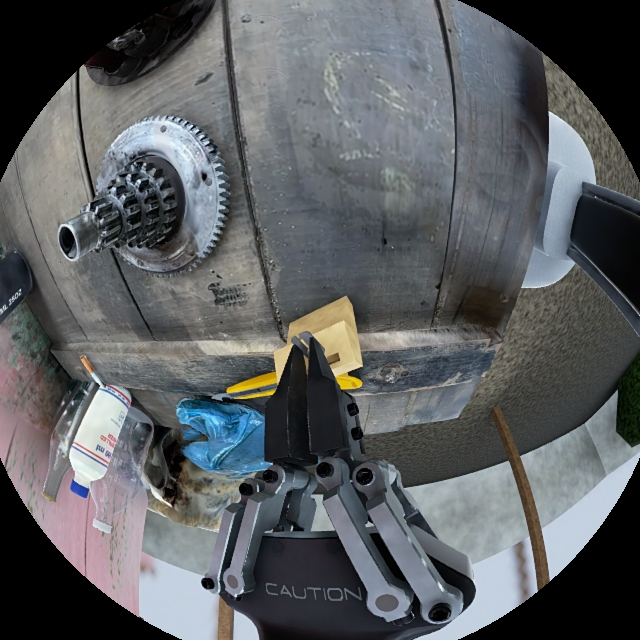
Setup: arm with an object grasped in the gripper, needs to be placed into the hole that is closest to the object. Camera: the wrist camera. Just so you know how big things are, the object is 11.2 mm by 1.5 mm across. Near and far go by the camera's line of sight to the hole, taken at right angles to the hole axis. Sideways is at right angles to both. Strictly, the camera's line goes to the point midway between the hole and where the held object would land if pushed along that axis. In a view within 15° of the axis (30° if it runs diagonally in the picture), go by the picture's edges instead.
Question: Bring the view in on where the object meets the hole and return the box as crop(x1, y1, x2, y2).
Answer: crop(260, 320, 360, 420)
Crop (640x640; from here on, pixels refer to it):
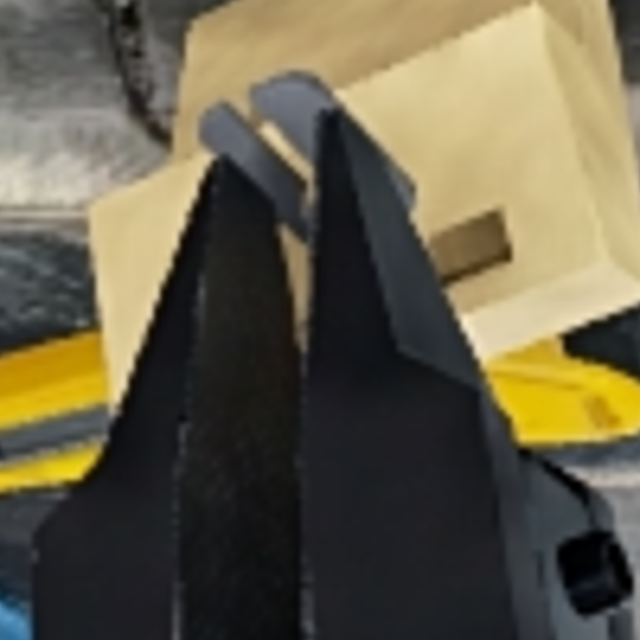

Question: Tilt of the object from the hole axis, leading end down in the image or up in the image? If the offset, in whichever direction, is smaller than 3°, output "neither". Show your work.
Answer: Leading end at (370, 227)
10 mm back along its center line: (306, 162)
If it were straight, that would be at (309, 194)
The difference has a component of 26.9 px up in the image
At about 12.44 px/mm, that's 26.9 / 12.44 = 2.2 mm
Its back end leans asin(2.2 / 10) = 13° that way, so its leading end points down in the image
Answer: Down

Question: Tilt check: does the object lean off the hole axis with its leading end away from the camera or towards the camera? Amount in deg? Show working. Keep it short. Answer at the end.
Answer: Leading end at (370, 227)
10 mm back along its center line: (306, 162)
If it were straight, that would be at (309, 194)
The difference has a component of 21.6 px away from the camera
At about 10.04 px/mm, that's 21.6 / 10.04 = 2.2 mm
Its back end leans asin(2.2 / 10) = 13° that way, so its leading end points towards the camera
Answer: 13° towards

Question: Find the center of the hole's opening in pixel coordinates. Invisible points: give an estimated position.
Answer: (434, 262)

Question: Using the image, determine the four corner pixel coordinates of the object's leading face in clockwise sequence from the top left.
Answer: (316, 242), (424, 198), (425, 211), (317, 256)

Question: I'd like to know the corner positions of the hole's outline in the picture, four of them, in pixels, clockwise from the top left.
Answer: (358, 264), (500, 206), (514, 259), (369, 316)

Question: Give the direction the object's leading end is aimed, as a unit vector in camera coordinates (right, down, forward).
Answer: [0.51, 0.62, 0.59]

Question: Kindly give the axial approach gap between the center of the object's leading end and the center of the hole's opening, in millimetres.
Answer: 11.3

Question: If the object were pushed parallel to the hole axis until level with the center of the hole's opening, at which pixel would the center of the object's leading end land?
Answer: (430, 260)
